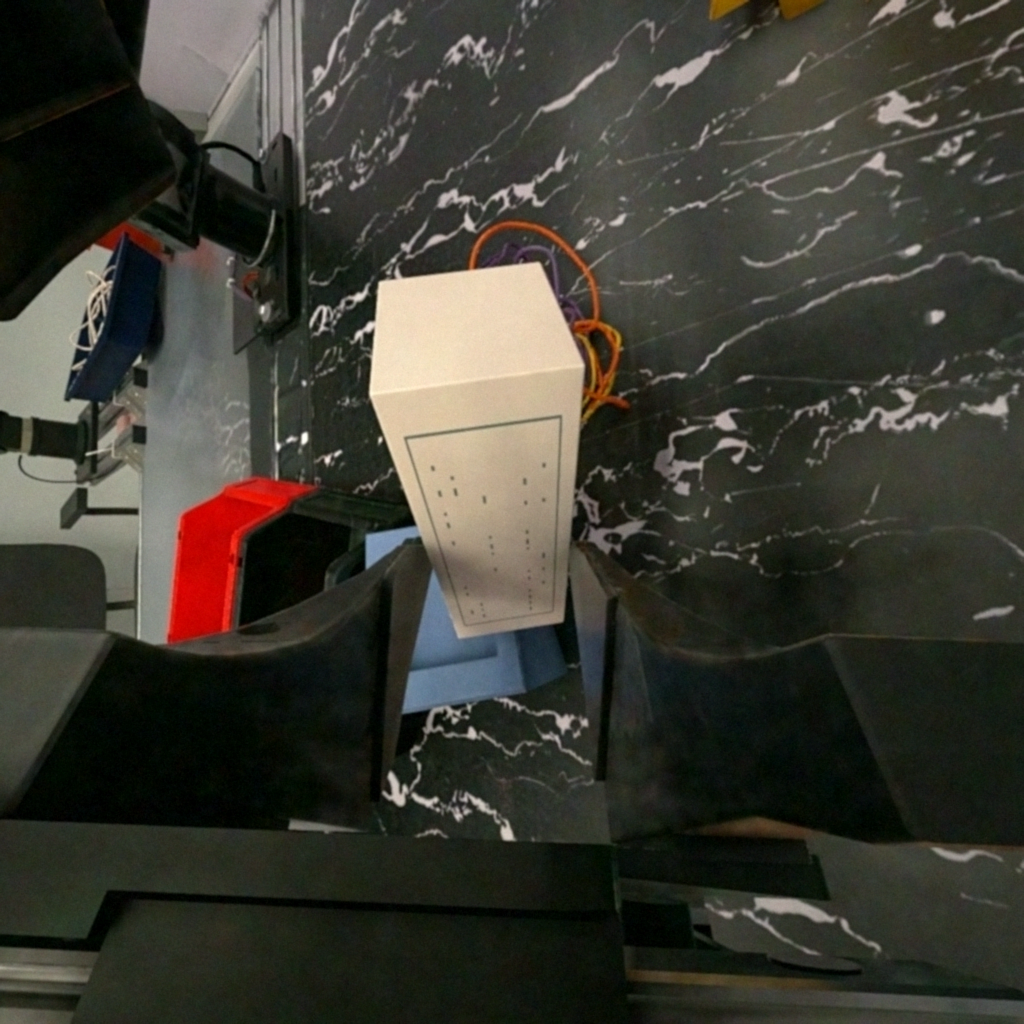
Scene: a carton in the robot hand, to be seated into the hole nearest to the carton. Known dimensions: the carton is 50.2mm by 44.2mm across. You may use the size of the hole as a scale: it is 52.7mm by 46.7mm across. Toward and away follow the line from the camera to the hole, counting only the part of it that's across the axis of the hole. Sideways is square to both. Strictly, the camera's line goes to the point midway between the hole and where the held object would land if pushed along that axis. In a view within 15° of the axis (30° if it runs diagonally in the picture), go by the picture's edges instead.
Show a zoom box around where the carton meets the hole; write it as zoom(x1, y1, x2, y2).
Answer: zoom(210, 270, 830, 890)
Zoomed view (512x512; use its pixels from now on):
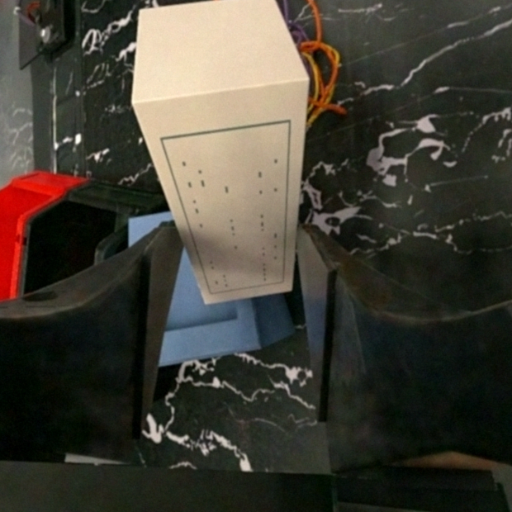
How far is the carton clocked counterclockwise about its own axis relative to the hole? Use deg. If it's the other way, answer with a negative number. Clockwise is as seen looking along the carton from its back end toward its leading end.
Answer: 0.4
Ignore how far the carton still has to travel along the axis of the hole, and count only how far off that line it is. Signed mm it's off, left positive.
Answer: -30.9 mm
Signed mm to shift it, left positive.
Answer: 30.9 mm
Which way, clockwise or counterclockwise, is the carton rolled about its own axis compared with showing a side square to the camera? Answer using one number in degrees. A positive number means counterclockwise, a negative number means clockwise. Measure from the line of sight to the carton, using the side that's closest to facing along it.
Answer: 1.0
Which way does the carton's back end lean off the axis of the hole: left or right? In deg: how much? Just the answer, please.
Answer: 6.9 degrees right
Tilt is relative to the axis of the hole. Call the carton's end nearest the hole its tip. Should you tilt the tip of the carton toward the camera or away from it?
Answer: away
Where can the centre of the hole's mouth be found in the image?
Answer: [191, 279]
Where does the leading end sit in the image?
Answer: [242, 254]
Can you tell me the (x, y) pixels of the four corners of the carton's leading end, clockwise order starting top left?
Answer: [198, 223], [273, 212], [292, 290], [204, 305]
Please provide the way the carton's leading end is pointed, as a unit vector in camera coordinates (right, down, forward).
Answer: [0.05, 0.62, 0.78]
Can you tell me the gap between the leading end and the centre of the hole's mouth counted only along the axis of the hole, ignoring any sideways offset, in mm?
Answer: 14.1
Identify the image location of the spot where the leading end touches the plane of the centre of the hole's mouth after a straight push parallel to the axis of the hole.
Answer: [244, 262]
